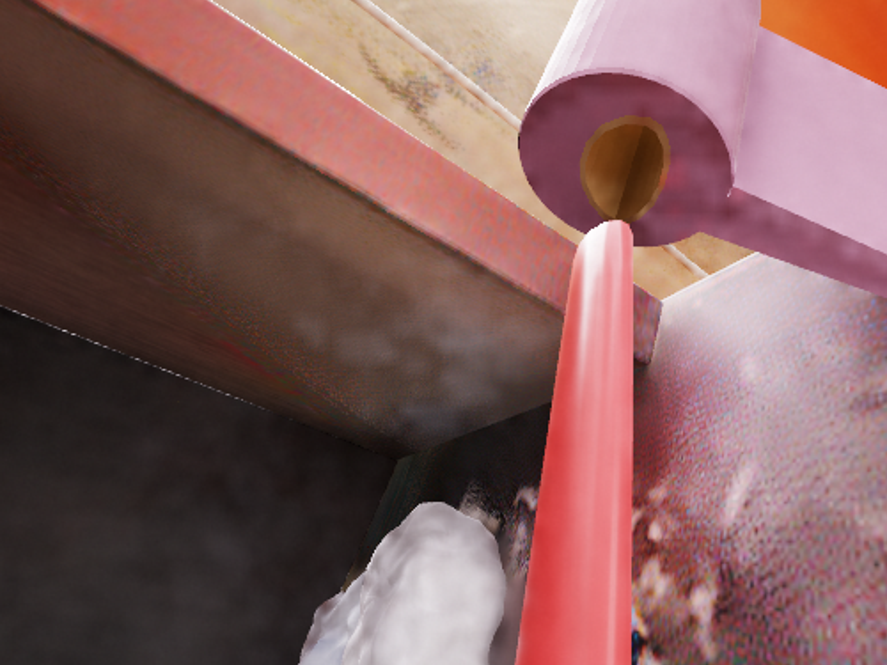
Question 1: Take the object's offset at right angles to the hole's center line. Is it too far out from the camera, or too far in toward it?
Too far in toward the camera, 5.9 mm.
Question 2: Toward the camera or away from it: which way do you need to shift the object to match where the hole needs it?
Away
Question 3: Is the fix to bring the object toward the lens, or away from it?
Away from the lens, 5.9 mm.
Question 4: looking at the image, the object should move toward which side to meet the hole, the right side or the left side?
the left side
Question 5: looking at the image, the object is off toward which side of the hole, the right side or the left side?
the right side
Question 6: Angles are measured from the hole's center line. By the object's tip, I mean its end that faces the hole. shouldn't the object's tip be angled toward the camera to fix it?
yes
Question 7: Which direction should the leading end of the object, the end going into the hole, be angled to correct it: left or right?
right
